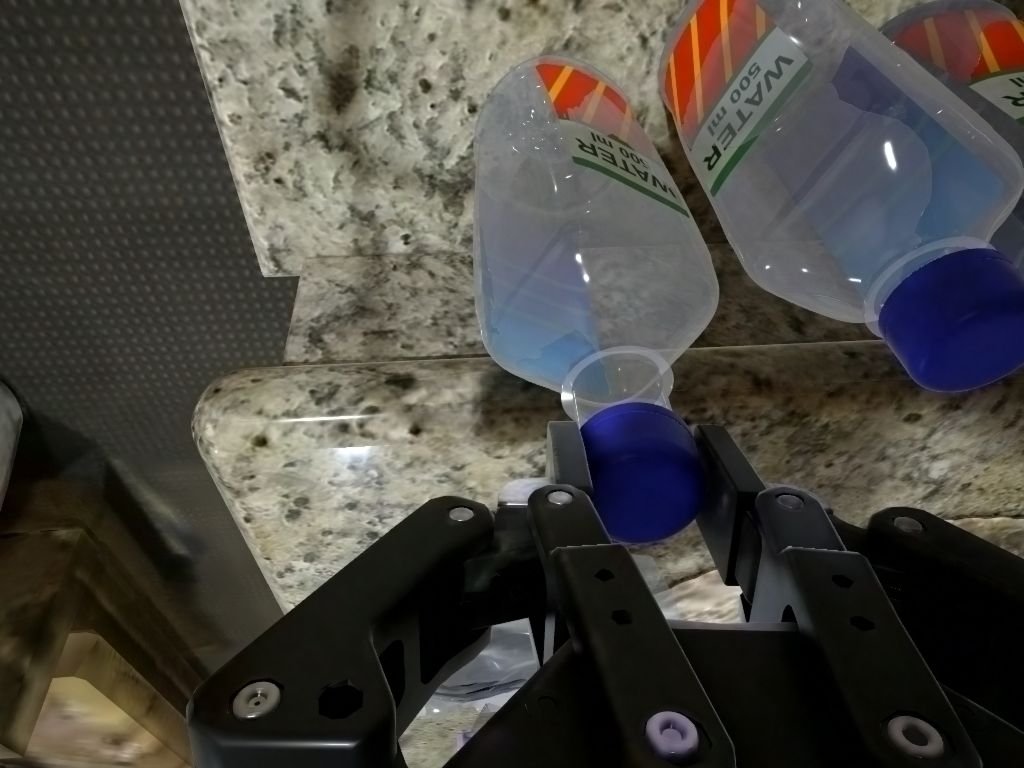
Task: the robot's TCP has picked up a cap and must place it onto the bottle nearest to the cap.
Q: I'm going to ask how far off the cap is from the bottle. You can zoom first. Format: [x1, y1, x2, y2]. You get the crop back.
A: [530, 340, 730, 540]
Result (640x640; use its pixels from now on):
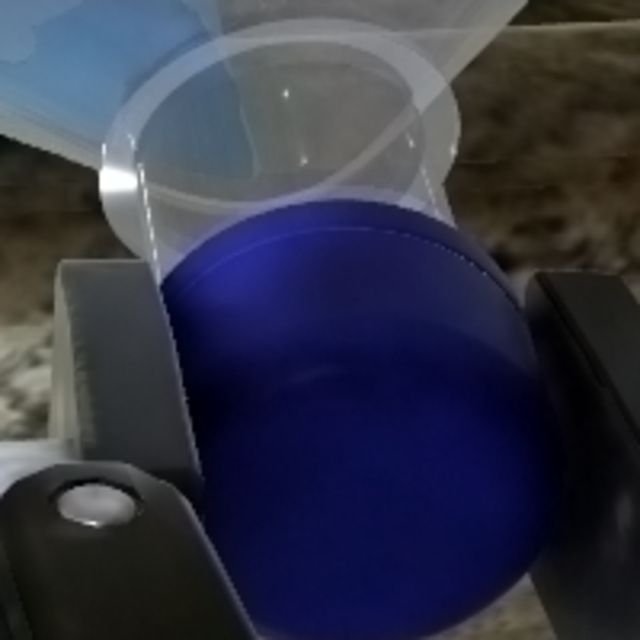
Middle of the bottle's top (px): [309, 291]
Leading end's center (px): [326, 362]
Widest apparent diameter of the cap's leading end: 398 px
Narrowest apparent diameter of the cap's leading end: 315 px
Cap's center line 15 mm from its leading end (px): [353, 484]
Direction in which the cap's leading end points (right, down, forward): [0.02, -0.50, 0.86]
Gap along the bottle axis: 7.2 mm
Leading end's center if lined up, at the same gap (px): [328, 362]
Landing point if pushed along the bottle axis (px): [307, 291]
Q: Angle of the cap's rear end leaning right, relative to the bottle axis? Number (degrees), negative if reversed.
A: -1
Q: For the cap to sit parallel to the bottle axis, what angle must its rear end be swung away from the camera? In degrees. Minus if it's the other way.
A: 18
